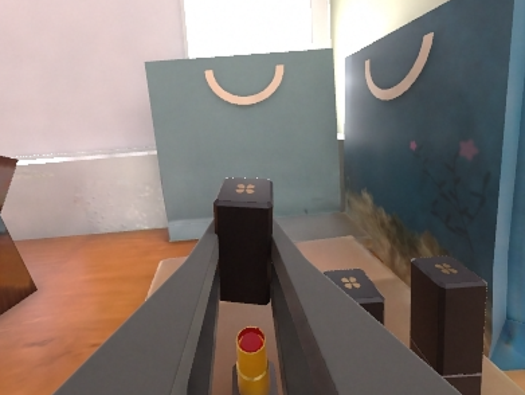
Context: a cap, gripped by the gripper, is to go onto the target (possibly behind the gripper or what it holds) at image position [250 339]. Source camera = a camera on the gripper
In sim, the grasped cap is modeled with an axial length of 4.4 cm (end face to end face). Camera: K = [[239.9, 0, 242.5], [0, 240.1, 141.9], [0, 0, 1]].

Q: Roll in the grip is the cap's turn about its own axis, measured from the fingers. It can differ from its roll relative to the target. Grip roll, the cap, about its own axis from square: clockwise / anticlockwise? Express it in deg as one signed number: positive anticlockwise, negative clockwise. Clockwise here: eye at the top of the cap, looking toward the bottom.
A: -7
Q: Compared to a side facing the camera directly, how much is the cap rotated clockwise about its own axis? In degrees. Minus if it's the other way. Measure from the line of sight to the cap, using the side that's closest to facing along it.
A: +6
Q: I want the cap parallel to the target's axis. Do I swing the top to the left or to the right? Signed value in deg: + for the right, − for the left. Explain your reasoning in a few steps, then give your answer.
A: Bottom at (245, 280)
30 mm back along its center line: (245, 220)
If it were straight, that would be at (240, 213)
The difference has a component of 4.5 px to the right
At about 2.49 px/mm, that's 4.5 / 2.49 = 1.8 mm
Its top leans asin(1.8 / 30) = 3° that way, so its bottom points to the left
Answer: -3
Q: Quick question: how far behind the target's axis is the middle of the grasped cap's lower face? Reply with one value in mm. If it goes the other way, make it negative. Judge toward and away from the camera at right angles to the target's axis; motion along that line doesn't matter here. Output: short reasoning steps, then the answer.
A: Bottom at (245, 280), target at (250, 339)
Gap along the axis ≈ 28.6 mm
Pushed straight on, it lands at (250, 340)
Its miss has a component of 1.1 px toward the viewer
Scale that way ≈ 2.12 px/mm
Offset = 1.1 / 2.12 = 0.5 mm
Answer: -0.5
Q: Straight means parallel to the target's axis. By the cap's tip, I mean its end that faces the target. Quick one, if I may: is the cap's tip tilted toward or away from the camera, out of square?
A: Away
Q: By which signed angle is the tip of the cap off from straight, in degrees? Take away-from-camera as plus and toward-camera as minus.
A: +11°
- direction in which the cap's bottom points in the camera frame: [0.01, 0.95, 0.30]
